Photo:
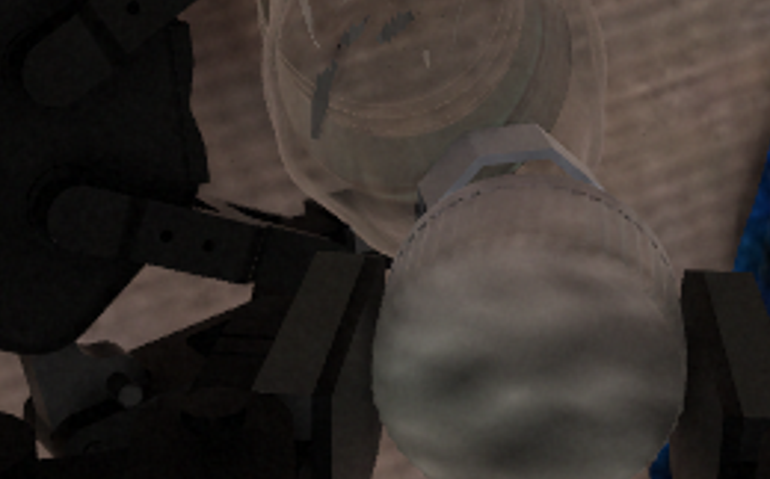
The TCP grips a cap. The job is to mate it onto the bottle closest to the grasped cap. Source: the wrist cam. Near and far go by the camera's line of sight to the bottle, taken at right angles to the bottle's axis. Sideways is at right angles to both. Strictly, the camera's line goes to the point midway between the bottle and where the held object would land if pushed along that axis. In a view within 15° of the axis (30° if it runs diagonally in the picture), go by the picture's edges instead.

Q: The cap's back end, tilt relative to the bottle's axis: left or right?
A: left
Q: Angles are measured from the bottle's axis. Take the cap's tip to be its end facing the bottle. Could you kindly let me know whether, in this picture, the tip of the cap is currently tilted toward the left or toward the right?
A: The tip is tilted toward the right.
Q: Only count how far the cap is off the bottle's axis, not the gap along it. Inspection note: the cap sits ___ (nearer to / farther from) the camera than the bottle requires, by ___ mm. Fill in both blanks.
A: Nearer to, 8.3 mm
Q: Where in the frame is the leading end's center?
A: (531,306)
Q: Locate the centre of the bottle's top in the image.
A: (520,238)
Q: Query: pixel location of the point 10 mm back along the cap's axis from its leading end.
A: (529,351)
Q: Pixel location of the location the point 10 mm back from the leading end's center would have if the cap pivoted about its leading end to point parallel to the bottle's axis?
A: (549,341)
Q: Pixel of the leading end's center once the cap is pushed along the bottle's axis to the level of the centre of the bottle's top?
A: (476,195)
